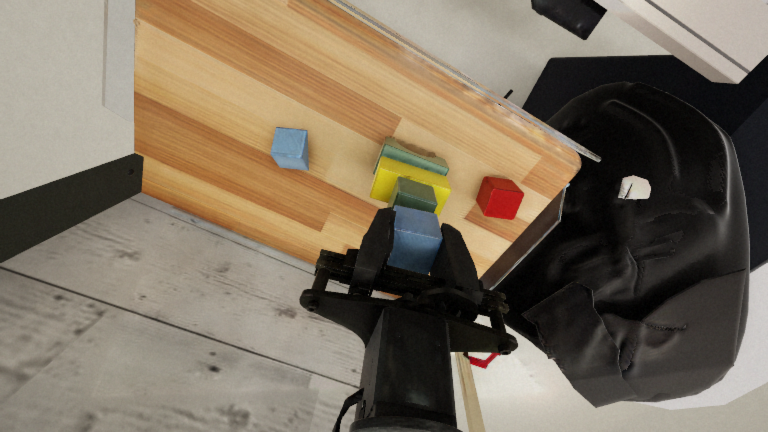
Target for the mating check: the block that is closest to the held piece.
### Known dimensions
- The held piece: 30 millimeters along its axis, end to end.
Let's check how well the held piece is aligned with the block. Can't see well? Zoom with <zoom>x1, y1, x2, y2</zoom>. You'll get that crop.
<zoom>360, 180, 470, 290</zoom>
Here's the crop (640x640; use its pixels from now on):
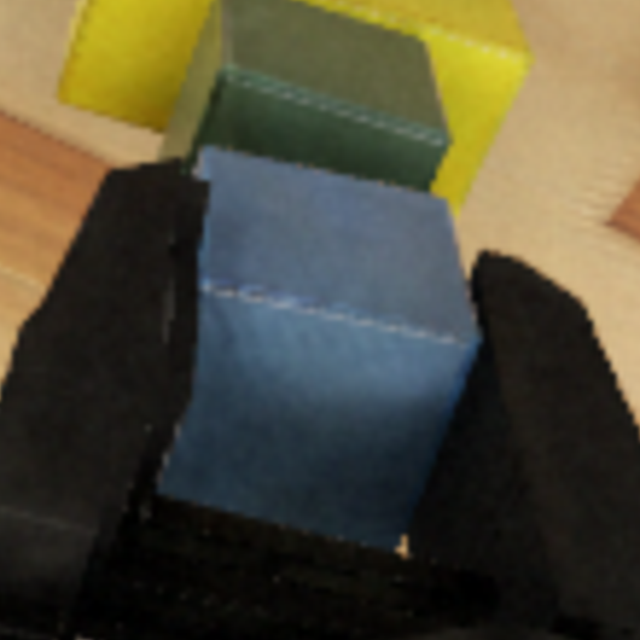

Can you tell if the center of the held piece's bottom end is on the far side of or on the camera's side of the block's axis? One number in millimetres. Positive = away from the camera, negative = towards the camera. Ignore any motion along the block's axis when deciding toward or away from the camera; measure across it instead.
+4.1

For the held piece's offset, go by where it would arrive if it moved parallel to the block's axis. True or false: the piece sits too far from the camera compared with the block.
True

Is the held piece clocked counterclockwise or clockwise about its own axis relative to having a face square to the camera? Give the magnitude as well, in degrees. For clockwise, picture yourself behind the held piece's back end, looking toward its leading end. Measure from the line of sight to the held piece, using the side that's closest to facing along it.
18 degrees clockwise
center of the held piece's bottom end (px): [294, 273]

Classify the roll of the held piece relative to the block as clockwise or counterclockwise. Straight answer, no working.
counterclockwise

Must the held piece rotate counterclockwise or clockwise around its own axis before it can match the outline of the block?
clockwise

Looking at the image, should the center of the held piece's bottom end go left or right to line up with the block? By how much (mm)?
0.8 mm right

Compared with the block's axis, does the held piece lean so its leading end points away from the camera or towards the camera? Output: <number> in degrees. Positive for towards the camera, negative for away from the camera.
-1
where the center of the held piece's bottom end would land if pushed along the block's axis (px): [292, 236]
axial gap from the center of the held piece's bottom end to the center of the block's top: 8.5 mm
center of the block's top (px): [296, 206]
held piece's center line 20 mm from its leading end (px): [299, 369]
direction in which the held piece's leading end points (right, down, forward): [0.06, -0.48, 0.88]

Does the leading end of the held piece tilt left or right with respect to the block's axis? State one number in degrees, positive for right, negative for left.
0

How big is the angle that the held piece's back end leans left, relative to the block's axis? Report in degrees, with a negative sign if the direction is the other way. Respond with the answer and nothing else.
0
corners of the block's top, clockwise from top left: [220, 65], [458, 138], [366, 336], [144, 271]
